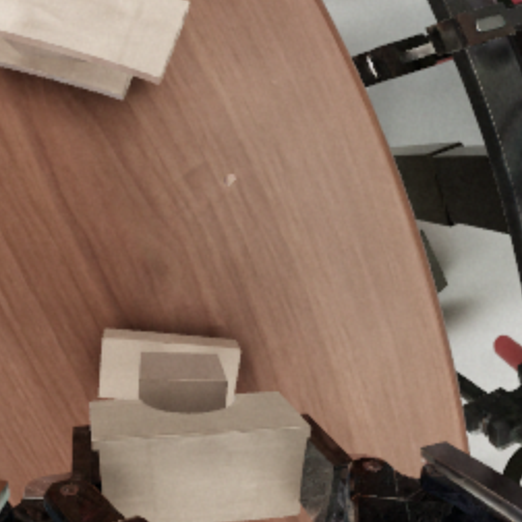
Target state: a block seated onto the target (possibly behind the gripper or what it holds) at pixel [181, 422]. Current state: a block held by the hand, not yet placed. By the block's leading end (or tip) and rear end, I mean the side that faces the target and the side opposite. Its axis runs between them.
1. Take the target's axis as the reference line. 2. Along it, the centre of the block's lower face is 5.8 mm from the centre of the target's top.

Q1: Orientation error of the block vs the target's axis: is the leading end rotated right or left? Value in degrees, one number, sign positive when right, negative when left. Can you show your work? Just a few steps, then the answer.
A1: Leading end at (186, 438)
20 mm back along its center line: (198, 466)
If it were straight, that would be at (190, 468)
The difference has a component of 8.7 px right
At about 3.44 px/mm, that's 8.7 / 3.44 = 2.5 mm
Its rear end leans asin(2.5 / 20) = 7° that way, so its leading end points left
=> -7
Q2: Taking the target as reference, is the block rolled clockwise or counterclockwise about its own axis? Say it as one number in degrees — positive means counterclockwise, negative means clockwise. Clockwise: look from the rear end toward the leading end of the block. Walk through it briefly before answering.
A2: Across its leading end, its midline runs from (91, 443) to (275, 432)
Matched to the target, that would run from (91, 440) to (275, 434)
So it's rolled about 2° counterclockwise
=> 2
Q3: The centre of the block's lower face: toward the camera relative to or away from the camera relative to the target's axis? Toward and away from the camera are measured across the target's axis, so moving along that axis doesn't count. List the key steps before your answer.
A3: Leading end at (186, 438), target at (181, 422)
Gap along the axis ≈ 5.8 mm
Pushed straight on, it lands at (185, 430)
Its miss has a component of 8.3 px away from the camera
Scale that way ≈ 2.72 px/mm
Offset = 8.3 / 2.72 = 3.1 mm
=> Away
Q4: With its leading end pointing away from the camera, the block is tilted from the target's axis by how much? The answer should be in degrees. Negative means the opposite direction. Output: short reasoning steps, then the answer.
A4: If it were straight, the block would be seen about 27° from end-on
It's seen about 27° from end-on
Its rear end leans 27 - 27 = 0°
=> 0
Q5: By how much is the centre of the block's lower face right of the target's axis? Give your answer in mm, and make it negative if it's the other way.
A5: 0.9
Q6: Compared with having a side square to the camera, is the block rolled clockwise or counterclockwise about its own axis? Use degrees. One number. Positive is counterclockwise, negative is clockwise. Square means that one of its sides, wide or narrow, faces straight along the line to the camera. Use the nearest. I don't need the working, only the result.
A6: -22
